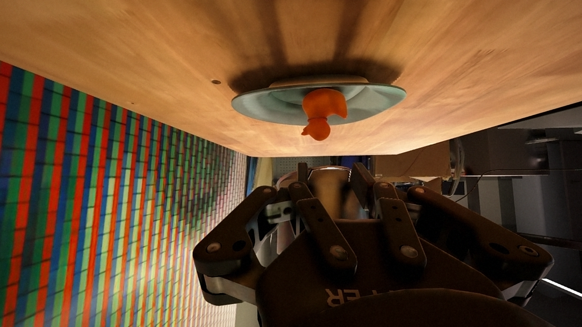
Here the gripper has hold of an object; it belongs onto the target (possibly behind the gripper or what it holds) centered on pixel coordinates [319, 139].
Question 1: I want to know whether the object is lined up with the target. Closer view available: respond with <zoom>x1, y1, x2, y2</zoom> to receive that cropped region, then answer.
<zoom>260, 110, 430, 280</zoom>
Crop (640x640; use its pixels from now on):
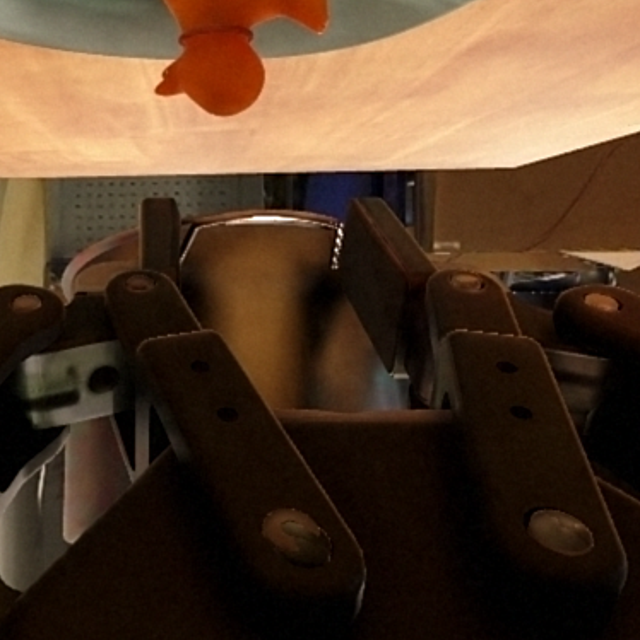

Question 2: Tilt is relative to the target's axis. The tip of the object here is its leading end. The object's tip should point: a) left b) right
b

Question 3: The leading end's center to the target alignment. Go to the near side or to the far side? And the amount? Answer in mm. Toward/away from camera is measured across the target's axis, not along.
Unclear from this view: somewhere between 6.0 mm to the near side and 5.0 mm to the far side. A closer look or another angle would help.

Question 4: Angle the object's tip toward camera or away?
toward

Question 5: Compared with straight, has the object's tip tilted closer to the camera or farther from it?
Farther from the camera.

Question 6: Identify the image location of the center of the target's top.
[225, 111]

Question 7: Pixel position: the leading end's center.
[229, 283]

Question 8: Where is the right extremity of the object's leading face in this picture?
[404, 275]

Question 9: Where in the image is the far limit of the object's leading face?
[232, 333]

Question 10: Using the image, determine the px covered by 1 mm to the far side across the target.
0.7

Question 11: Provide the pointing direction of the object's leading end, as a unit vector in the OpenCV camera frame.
[0.00, -0.89, 0.45]

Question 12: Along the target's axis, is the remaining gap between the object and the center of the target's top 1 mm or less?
No

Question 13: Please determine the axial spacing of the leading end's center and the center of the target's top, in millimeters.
49.6 mm

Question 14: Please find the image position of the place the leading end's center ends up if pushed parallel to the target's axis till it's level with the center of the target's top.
[225, 112]

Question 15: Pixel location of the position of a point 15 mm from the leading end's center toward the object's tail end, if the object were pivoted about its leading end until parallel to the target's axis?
[230, 336]

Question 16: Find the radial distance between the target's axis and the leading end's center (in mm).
1.5 mm
